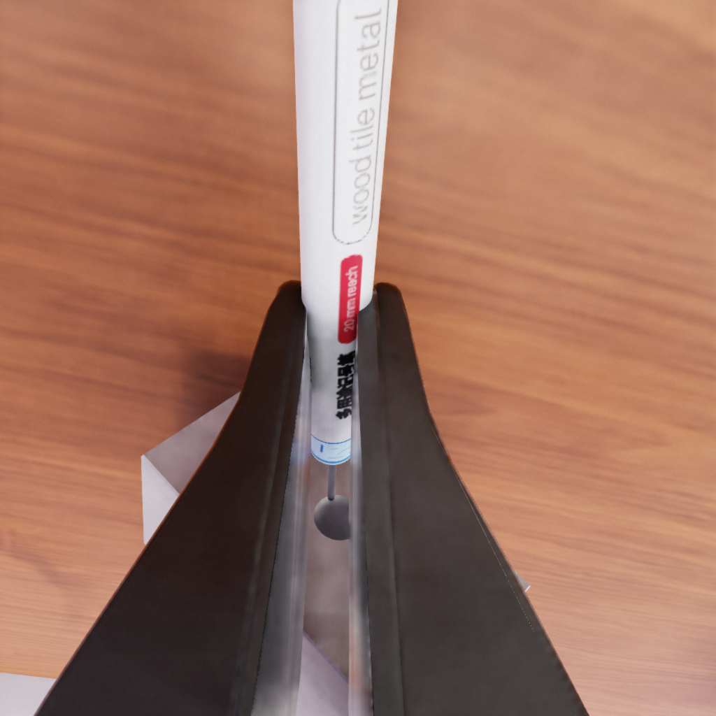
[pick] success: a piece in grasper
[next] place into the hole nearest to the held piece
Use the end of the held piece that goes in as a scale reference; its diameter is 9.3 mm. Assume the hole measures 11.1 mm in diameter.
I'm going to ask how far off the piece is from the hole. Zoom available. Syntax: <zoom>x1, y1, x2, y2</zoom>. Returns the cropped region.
<zoom>260, 400, 430, 570</zoom>
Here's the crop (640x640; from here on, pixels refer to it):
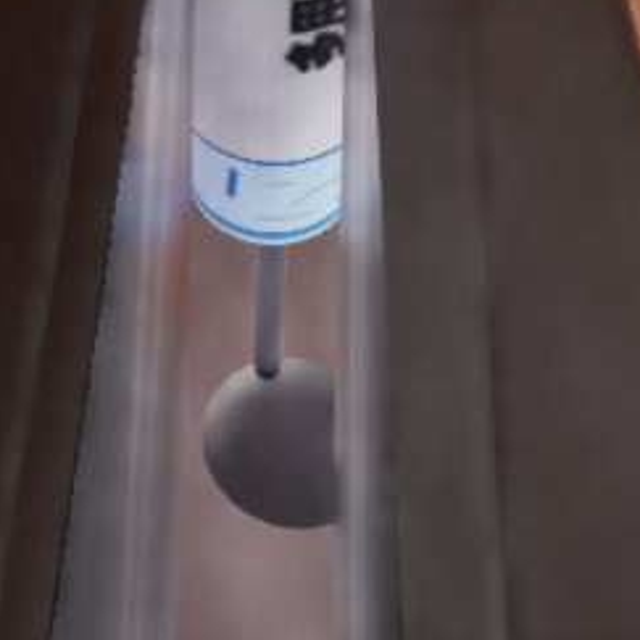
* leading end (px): [267, 373]
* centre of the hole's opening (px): [293, 441]
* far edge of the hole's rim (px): [323, 365]
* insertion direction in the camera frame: [-0.20, 0.61, 0.77]
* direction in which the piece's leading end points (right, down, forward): [-0.04, 0.61, 0.79]
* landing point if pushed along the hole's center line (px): [259, 394]

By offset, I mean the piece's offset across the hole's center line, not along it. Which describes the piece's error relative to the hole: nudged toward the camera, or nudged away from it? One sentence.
It's nudged away from the camera.

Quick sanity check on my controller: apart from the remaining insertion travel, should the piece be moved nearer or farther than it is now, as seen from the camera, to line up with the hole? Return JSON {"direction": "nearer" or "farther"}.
{"direction": "nearer"}

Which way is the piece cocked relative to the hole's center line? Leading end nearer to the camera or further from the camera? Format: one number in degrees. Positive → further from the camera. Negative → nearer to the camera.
4

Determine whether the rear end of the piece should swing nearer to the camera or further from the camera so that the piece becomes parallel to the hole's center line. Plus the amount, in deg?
4° further

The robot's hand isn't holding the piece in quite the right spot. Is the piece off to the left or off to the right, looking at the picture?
It's off to the left.

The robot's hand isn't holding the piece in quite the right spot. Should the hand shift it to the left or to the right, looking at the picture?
It should shift it to the right.

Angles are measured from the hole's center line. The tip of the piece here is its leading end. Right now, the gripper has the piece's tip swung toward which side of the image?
Right
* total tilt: 9°
